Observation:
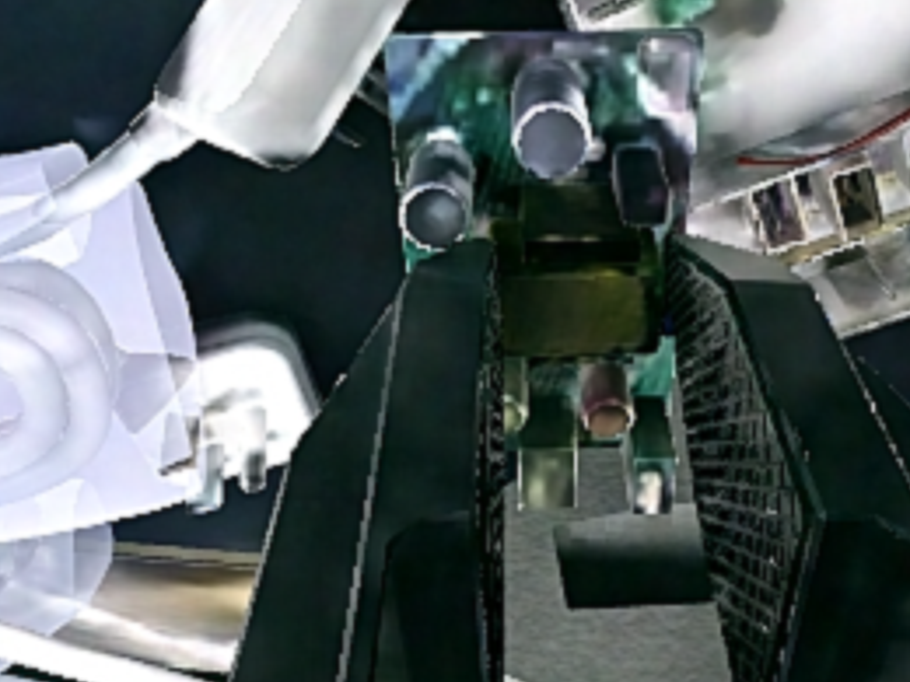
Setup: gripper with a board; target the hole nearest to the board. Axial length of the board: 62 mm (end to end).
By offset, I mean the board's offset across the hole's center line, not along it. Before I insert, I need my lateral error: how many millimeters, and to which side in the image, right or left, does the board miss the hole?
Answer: 18.7 mm, left
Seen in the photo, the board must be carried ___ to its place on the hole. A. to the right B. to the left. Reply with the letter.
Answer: A
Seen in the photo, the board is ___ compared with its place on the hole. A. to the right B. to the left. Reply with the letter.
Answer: B
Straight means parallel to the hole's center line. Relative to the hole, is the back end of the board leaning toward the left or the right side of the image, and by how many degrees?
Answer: Toward the right side, 6 degrees
